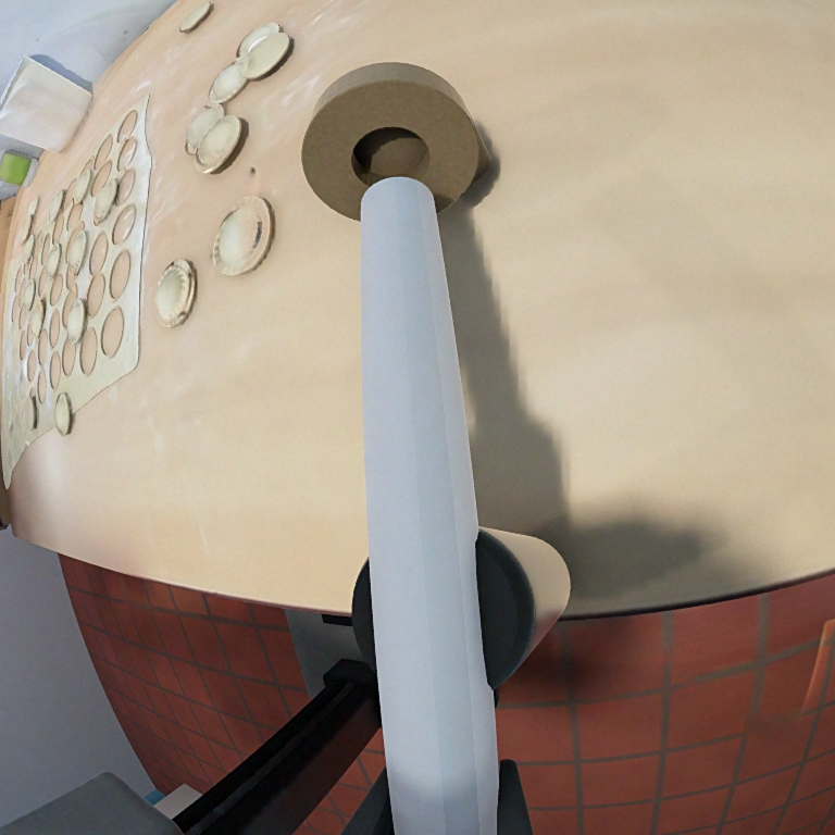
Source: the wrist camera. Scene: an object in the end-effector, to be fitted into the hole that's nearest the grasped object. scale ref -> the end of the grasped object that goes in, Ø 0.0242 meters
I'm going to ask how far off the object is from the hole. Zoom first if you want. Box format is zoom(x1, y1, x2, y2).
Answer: zoom(150, 20, 610, 480)
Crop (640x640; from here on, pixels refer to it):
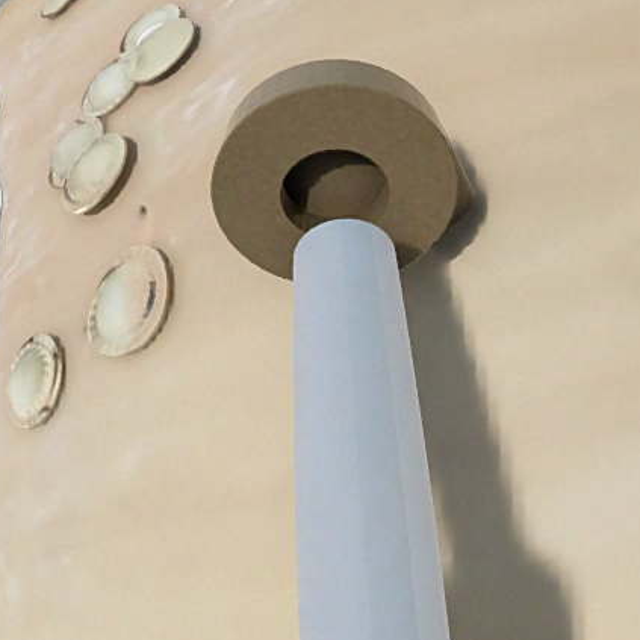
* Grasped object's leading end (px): [344, 257]
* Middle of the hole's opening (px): [334, 195]
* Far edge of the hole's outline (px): [337, 238]
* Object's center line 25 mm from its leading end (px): [350, 330]
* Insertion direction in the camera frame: [-0.06, -0.91, 0.42]
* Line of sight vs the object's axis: 40 degrees
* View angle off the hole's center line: 30 degrees
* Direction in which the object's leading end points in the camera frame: [-0.08, -0.93, 0.36]
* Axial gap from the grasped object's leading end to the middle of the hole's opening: 23.6 mm
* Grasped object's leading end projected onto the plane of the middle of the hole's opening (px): [341, 208]
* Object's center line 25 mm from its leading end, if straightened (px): [348, 325]
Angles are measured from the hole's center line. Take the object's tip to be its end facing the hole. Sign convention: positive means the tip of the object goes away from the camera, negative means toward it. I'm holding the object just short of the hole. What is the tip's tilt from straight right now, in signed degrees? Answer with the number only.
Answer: -3
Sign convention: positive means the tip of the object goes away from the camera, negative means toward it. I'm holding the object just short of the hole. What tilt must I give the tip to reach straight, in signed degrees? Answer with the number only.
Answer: 3
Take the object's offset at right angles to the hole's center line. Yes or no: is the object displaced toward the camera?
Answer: No
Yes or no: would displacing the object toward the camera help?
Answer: Yes
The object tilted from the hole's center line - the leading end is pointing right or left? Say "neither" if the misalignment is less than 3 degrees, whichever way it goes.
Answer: neither
